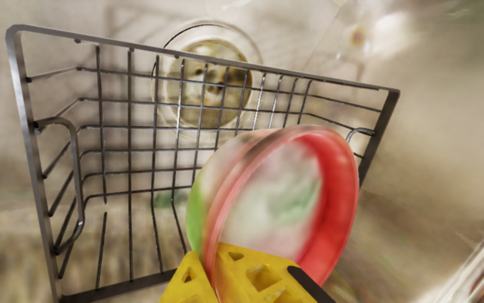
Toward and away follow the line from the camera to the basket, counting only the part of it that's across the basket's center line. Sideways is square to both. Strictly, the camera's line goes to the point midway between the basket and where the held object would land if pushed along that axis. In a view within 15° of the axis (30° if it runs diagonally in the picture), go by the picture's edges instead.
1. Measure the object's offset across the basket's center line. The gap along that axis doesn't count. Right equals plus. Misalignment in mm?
-10.5 mm
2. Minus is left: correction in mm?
10.5 mm
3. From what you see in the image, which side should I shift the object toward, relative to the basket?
The right
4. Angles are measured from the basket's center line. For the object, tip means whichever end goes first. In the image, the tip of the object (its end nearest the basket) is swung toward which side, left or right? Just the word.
left
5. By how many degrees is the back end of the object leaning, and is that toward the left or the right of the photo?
13°, toward the right.
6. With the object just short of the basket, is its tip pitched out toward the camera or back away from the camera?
Back away from the camera
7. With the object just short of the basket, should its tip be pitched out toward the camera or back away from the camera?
Out toward the camera
